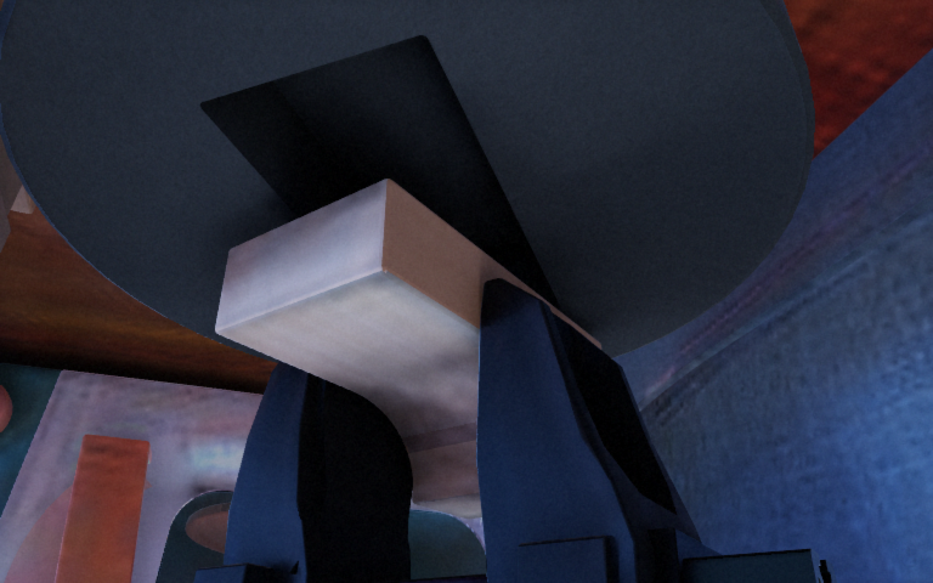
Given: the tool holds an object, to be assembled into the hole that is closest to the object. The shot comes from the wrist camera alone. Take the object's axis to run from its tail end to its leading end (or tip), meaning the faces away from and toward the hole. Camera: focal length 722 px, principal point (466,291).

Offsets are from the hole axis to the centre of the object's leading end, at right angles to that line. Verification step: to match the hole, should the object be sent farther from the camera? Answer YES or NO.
NO

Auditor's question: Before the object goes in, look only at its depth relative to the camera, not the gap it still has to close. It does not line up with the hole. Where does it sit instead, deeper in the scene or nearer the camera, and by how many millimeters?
Deeper in the scene, 13.0 mm

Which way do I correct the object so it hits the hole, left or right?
left

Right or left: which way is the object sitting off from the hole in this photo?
right

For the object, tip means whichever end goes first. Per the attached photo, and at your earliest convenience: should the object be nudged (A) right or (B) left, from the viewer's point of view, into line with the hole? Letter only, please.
B

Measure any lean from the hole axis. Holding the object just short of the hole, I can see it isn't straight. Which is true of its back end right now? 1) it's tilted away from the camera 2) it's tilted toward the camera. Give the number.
1

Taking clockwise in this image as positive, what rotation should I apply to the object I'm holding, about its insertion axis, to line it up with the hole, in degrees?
+14.0°

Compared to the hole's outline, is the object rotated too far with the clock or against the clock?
against

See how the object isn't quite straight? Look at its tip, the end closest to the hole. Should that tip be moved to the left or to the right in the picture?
Right

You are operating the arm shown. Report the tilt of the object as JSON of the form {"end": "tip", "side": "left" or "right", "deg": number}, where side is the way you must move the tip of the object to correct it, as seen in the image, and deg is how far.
{"end": "tip", "side": "right", "deg": 1.8}

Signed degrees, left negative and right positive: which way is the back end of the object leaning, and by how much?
+1.8°
